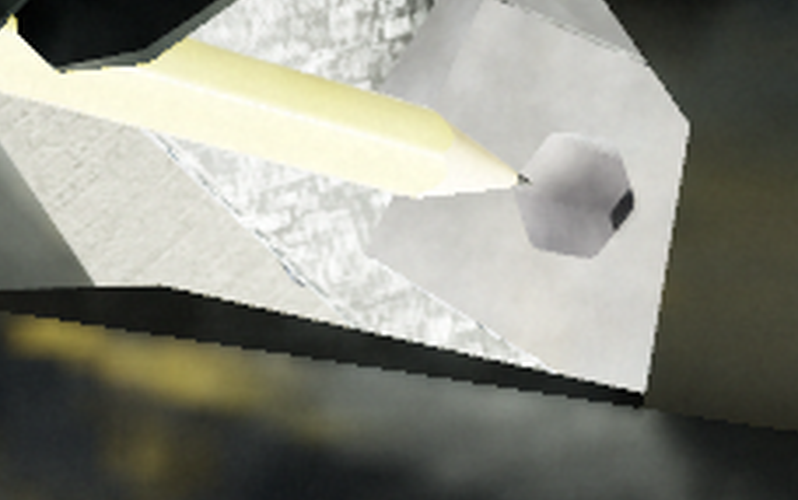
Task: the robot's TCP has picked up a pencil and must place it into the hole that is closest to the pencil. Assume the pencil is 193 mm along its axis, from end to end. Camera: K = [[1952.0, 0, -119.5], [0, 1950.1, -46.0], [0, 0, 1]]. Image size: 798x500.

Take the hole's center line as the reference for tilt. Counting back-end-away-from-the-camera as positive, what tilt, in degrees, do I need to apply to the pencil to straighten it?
-6.8 degrees
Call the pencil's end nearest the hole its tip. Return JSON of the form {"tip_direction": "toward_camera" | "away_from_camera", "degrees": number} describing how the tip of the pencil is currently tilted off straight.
{"tip_direction": "toward_camera", "degrees": 6.8}
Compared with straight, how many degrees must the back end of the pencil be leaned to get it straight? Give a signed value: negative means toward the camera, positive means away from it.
-6.8°
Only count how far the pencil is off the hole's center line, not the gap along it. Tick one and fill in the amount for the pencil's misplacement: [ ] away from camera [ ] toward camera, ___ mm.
Away from camera, 3.1 mm
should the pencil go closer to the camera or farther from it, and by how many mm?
closer to the camera, 3.1 mm
